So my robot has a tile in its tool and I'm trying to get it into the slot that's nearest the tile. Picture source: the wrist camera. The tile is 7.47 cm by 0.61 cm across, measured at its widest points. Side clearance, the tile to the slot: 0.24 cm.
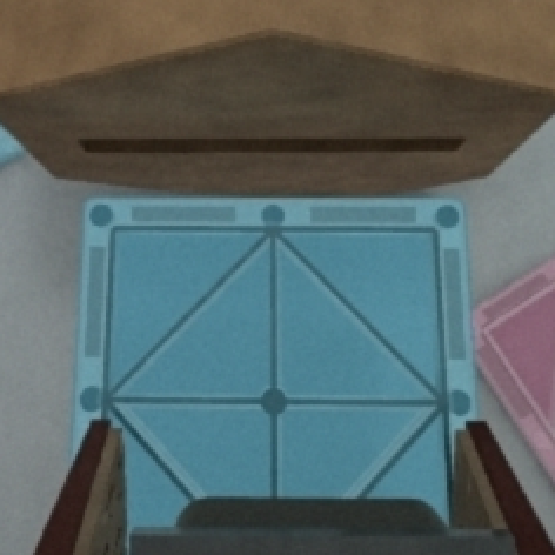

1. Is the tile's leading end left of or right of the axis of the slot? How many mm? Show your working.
Leading end at (272, 198), slot at (270, 145)
Gap along the axis ≈ 12.3 mm
Pushed straight in, it lands at (272, 138)
Its miss has a component of 2.1 px right
Scale that way ≈ 4.85 px/mm
Offset = 2.1 / 4.85 = 0.4 mm
So: right, 0.4 mm
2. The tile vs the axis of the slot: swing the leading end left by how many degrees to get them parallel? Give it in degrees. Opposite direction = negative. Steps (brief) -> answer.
Leading end at (272, 198)
50 mm back along its center line: (274, 473)
If it were straight, that would be at (275, 477)
The difference has a component of 1.5 px left
At about 5.55 px/mm, that's 1.5 / 5.55 = 0.3 mm
Its rear end leans asin(0.3 / 50) = 0° that way
So: 0
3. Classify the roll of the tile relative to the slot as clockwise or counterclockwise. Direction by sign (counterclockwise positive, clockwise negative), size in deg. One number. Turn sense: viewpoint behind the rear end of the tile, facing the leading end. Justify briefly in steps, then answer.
Across its leading end, its midline runs from (89, 198) to (459, 199)
Matched to the slot, that would run from (89, 198) to (459, 199)
So it's rolled about 0°
So: 0
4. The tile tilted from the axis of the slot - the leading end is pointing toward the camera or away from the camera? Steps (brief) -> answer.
If it were straight, the tile would be seen about 78° from end-on
It's seen about 83° from end-on
Its rear end leans 83 - 78 = 5° away from the camera, so its leading end points toward the camera
So: toward
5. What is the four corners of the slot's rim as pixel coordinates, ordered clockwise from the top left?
(75, 139), (467, 137), (456, 151), (86, 153)
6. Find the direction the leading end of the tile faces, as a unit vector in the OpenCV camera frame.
[0.01, -0.96, 0.27]
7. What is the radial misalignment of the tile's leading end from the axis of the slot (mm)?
5.2 mm
